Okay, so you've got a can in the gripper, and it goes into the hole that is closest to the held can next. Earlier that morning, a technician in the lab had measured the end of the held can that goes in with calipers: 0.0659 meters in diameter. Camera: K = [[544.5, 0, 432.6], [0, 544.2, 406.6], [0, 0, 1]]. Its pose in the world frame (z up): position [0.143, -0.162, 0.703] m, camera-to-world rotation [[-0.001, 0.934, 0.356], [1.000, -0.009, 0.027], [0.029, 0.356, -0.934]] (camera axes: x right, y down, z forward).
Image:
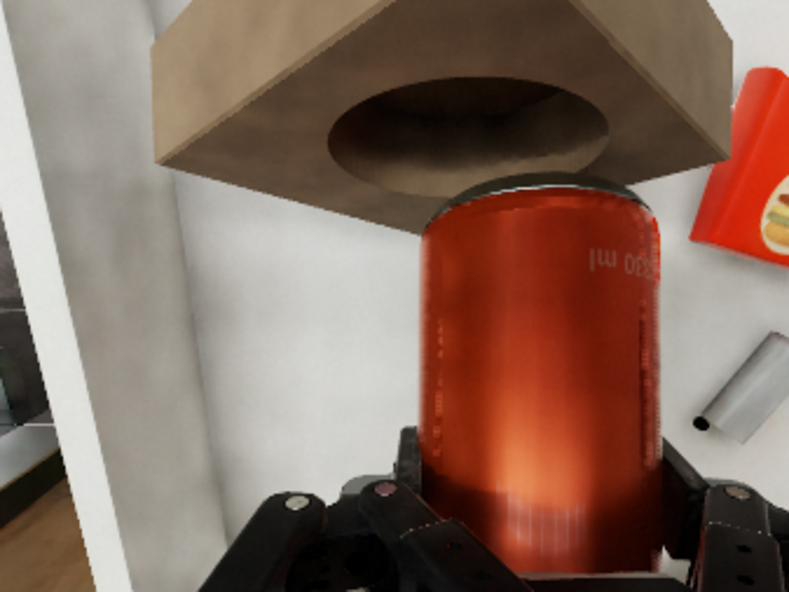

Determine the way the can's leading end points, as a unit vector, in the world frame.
[-0.92, 0.01, -0.38]
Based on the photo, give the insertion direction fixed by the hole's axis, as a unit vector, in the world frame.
[-0.95, 0.00, -0.31]
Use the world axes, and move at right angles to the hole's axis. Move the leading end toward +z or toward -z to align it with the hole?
+z
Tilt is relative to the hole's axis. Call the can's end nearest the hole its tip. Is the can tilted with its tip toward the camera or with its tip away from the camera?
It's tilted 4° with its tip away from the camera.
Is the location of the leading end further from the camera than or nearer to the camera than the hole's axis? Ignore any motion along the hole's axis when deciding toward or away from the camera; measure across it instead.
further
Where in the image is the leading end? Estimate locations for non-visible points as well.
(534, 212)
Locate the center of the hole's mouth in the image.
(466, 152)
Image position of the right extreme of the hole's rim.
(607, 143)
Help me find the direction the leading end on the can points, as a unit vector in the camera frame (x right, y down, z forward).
[0.00, -1.00, 0.03]
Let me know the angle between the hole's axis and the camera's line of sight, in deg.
68
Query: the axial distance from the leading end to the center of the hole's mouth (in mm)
8
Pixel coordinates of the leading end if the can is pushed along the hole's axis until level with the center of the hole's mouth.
(534, 183)
